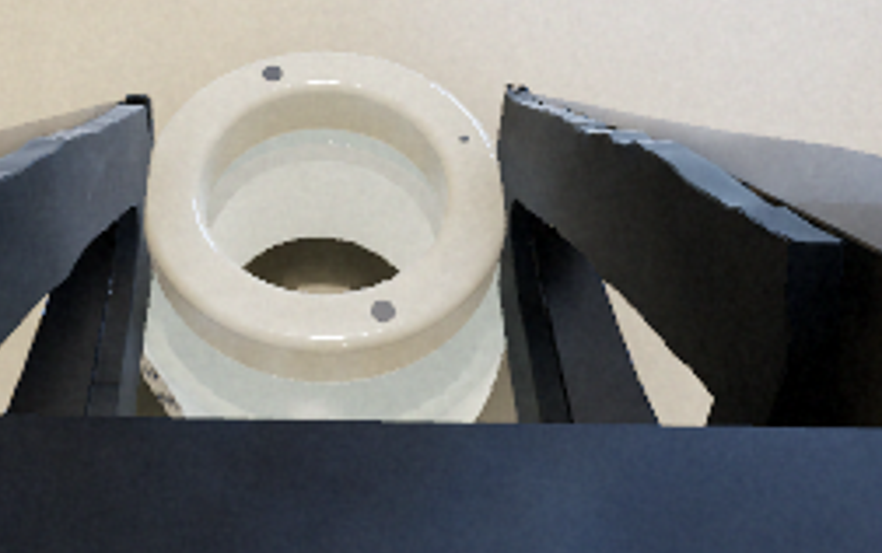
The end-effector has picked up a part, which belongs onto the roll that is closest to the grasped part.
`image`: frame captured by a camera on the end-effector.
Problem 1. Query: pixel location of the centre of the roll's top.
x=321, y=252

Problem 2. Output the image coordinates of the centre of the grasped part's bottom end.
x=322, y=224

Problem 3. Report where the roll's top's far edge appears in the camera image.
x=326, y=103

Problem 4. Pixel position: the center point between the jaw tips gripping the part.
x=322, y=148

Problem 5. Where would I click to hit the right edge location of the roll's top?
x=518, y=259

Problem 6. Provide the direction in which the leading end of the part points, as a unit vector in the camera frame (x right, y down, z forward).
[0.05, 0.63, 0.78]

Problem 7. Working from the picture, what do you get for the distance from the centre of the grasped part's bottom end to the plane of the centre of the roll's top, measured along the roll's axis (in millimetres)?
2.8

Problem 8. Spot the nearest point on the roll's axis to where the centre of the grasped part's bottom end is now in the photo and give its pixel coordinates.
x=322, y=238

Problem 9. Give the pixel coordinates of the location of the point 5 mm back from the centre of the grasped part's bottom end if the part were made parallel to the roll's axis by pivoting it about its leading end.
x=323, y=199

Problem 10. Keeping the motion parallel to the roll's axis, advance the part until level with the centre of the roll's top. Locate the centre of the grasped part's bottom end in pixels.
x=322, y=238

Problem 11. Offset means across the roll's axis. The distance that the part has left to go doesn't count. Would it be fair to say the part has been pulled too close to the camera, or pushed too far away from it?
pushed

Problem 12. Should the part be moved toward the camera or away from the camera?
toward the camera
